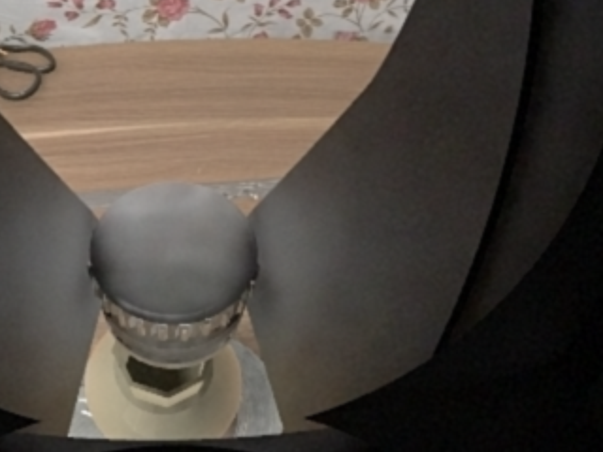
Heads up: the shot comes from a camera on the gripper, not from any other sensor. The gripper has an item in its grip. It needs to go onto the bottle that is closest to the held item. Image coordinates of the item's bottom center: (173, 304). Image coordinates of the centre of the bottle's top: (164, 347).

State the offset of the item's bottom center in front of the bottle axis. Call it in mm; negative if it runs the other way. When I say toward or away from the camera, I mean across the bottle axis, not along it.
-7.2
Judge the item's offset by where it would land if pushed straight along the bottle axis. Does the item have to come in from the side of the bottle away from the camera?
Yes
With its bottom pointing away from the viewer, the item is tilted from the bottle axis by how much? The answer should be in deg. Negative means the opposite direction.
-5
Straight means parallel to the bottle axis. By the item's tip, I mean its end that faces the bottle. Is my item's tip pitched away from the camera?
No.
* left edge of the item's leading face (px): (106, 304)
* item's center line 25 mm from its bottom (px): (173, 253)
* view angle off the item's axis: 24 degrees
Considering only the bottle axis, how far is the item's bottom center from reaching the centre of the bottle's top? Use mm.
Unclear when looking along the axis: roughly 8 to 21 mm. A look from the side would help.
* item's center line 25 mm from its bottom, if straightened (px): (174, 263)
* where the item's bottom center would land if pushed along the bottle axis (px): (172, 321)
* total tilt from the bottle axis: 5 degrees
